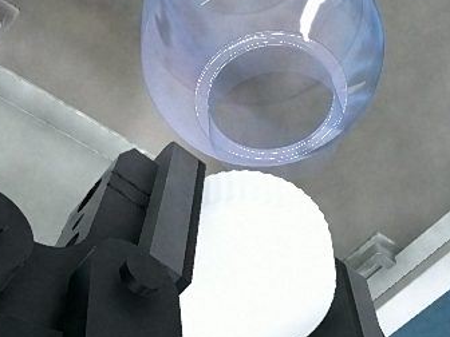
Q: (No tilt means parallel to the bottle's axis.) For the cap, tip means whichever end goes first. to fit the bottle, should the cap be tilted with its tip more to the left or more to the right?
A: left
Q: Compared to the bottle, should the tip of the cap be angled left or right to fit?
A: Left.
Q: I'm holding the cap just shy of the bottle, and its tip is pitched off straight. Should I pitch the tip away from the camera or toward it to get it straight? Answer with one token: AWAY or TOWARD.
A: TOWARD
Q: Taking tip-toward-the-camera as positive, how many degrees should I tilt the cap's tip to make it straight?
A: 11 degrees
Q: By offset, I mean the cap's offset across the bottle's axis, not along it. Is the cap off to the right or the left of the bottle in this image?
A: The left
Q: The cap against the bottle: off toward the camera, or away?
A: away
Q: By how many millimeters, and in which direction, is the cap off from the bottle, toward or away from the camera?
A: 13 mm away from the camera
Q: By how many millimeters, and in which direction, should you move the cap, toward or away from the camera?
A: 13 mm toward the camera
